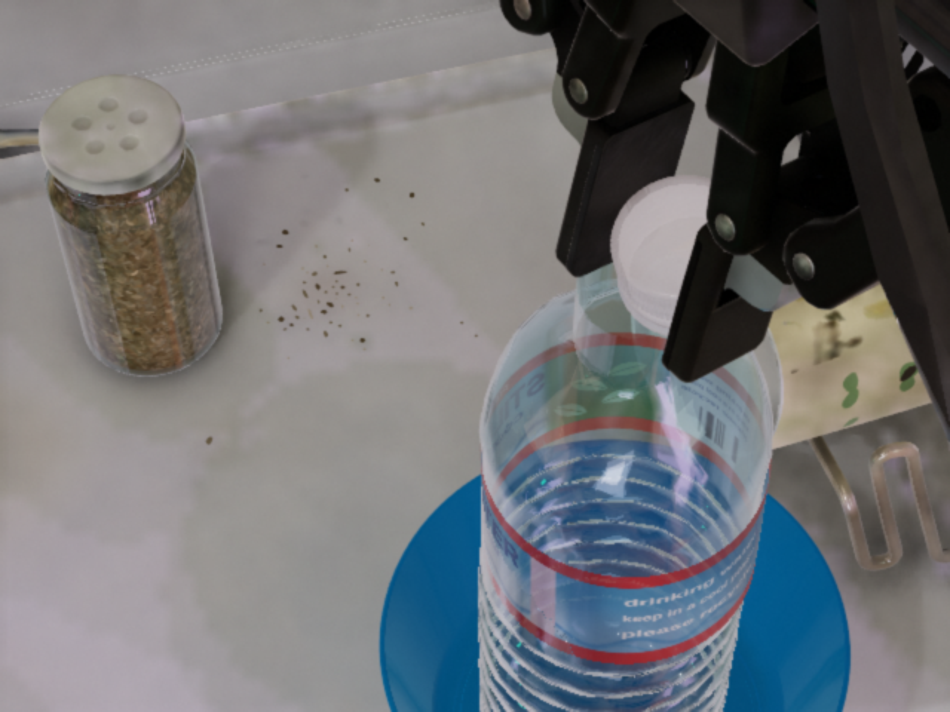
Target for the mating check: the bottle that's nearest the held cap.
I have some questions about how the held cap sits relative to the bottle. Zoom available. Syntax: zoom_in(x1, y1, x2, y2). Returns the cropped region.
zoom_in(530, 90, 880, 440)
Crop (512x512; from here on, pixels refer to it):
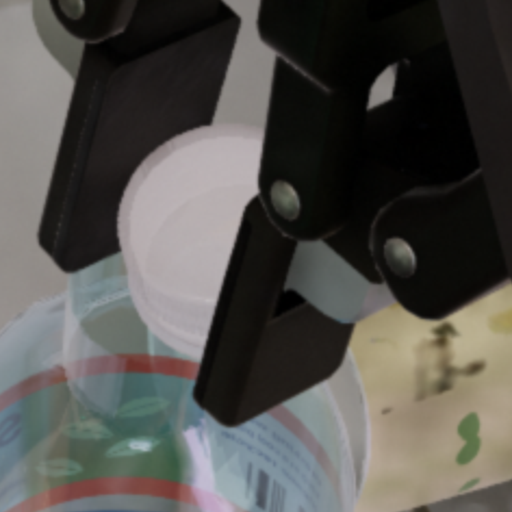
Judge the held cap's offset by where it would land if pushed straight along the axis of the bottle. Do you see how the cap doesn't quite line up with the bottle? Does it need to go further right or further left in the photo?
It needs to go further left.
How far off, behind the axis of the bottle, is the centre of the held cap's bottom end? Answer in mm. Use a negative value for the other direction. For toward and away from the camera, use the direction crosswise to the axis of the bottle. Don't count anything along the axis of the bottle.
-5.4
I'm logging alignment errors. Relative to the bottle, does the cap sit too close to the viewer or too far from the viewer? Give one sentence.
It sits too close to the viewer.
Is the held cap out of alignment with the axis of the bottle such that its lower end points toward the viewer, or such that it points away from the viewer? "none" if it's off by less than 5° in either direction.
away
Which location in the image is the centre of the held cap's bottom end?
(235, 265)
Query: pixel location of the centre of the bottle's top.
(157, 290)
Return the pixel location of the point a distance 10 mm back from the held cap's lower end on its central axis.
(225, 229)
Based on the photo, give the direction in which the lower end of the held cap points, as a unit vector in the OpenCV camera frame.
[0.22, 0.42, 0.88]
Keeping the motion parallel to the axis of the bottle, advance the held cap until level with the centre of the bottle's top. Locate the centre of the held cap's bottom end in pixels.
(229, 328)
